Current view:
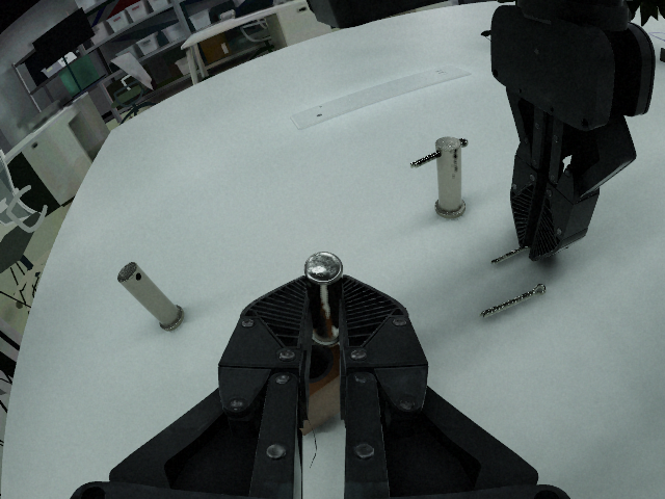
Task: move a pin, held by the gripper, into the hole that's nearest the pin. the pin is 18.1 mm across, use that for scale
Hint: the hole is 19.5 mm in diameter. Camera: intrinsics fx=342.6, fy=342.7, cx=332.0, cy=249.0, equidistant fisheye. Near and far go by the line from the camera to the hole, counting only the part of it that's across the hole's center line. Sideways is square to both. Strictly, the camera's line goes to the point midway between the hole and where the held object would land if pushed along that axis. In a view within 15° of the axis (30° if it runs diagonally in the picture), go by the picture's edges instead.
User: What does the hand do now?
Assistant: Tilt the pin's tail end 8° left and 15° to the far side, pivoting on its lower end. Move the pin 15.0 mm left and 6.7 mm to the near side. Then push it straight in.
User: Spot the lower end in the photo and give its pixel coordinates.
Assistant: (326, 331)
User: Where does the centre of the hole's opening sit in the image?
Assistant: (310, 361)
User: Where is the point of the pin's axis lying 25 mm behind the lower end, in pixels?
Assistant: (325, 311)
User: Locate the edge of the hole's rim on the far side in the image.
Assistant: (302, 348)
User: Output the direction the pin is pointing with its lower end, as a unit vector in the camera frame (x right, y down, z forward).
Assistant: [0.00, 0.57, 0.83]
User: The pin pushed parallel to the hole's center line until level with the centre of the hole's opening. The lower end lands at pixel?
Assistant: (329, 337)
